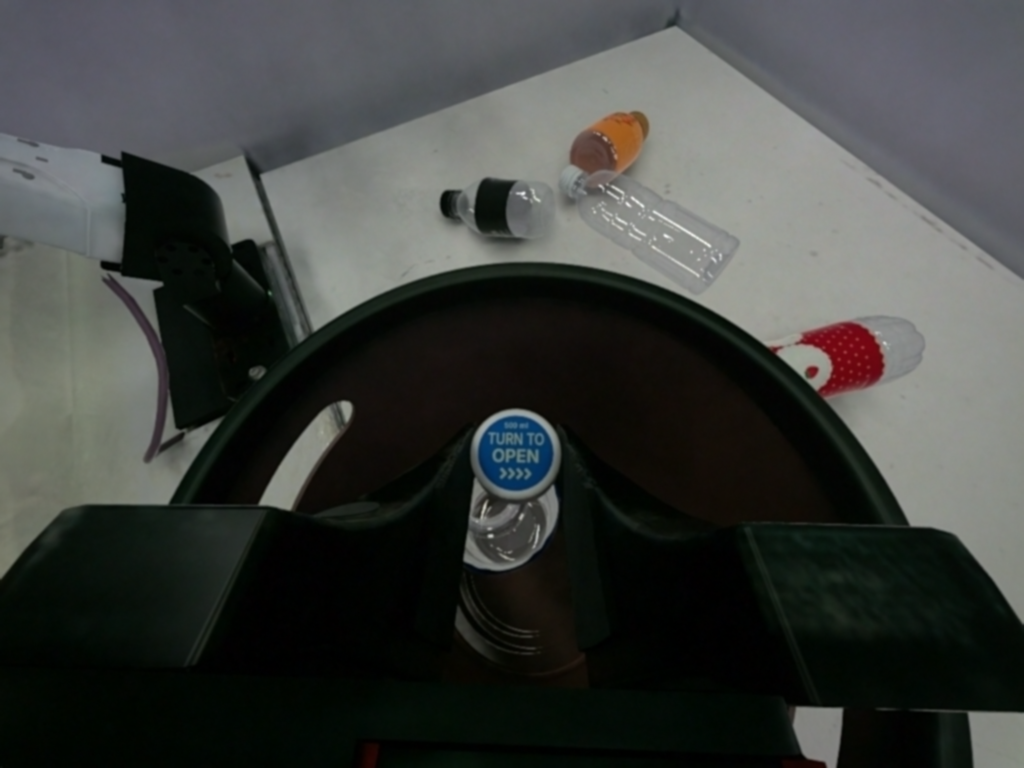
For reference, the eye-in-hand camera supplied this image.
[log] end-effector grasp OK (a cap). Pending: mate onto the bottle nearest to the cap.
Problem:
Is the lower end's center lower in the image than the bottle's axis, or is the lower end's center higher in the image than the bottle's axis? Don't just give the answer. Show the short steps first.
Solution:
Lower end at (516, 459), bottle at (483, 487)
Gap along the axis ≈ 4.6 mm
Pushed straight on, it lands at (516, 462)
Its miss has a component of 24.4 px toward the top of the picture
Scale that way ≈ 2.73 px/mm
Offset = 24.4 / 2.73 = 8.9 mm
Final answer: higher

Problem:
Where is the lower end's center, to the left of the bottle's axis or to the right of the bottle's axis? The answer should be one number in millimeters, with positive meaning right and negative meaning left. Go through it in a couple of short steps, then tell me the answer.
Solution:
Lower end at (516, 459), bottle at (483, 487)
Gap along the axis ≈ 4.6 mm
Pushed straight on, it lands at (516, 462)
Its miss has a component of 32.7 px right
Scale that way ≈ 2.71 px/mm
Offset = 32.7 / 2.71 = 12.1 mm
Final answer: 12.1

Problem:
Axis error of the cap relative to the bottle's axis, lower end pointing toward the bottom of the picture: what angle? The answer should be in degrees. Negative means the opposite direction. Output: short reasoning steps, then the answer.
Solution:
Lower end at (516, 459)
10 mm back along its center line: (515, 454)
If it were straight, that would be at (515, 453)
The difference has a component of 1.7 px toward the bottom of the picture
At about 2.91 px/mm, that's 1.7 / 2.91 = 0.6 mm
Its tail end leans asin(0.6 / 10) = 3° that way, so its lower end points toward the top of the picture
Final answer: -3

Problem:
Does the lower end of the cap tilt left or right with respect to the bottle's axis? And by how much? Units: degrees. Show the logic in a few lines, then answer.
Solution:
Lower end at (516, 459)
10 mm back along its center line: (515, 454)
If it were straight, that would be at (515, 453)
The difference has a component of 0.4 px right
At about 2.95 px/mm, that's 0.4 / 2.95 = 0.1 mm
Its tail end leans asin(0.1 / 10) = 1° that way, so its lower end points left
Final answer: left, 1°

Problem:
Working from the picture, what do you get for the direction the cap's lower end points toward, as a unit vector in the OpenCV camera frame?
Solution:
[0.03, 0.36, 0.93]

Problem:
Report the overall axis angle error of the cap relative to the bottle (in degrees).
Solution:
3°
